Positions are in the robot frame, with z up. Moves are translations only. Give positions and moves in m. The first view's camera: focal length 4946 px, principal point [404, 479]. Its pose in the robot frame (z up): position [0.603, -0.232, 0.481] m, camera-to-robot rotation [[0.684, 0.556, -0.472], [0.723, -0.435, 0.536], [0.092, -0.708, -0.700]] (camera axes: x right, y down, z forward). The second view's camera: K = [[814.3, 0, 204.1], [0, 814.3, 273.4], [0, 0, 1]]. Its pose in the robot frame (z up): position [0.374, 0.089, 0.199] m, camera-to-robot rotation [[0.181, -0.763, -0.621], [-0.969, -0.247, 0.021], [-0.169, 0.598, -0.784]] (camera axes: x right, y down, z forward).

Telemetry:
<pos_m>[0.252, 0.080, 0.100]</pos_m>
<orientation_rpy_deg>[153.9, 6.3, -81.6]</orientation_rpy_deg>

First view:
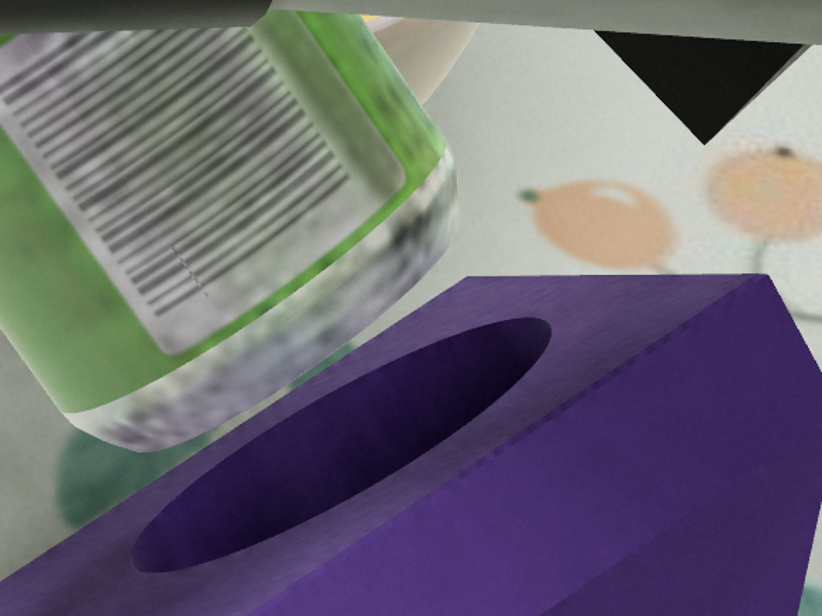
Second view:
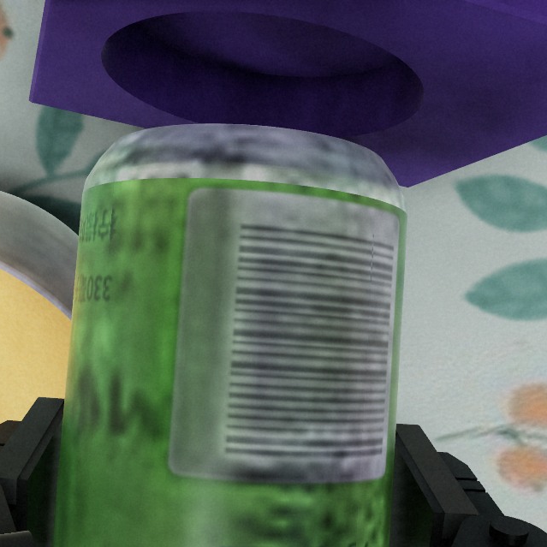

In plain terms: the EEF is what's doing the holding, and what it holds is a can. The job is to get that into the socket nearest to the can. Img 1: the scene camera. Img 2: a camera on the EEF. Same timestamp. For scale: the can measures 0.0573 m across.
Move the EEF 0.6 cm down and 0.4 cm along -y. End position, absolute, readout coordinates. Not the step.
[0.252, 0.076, 0.094]
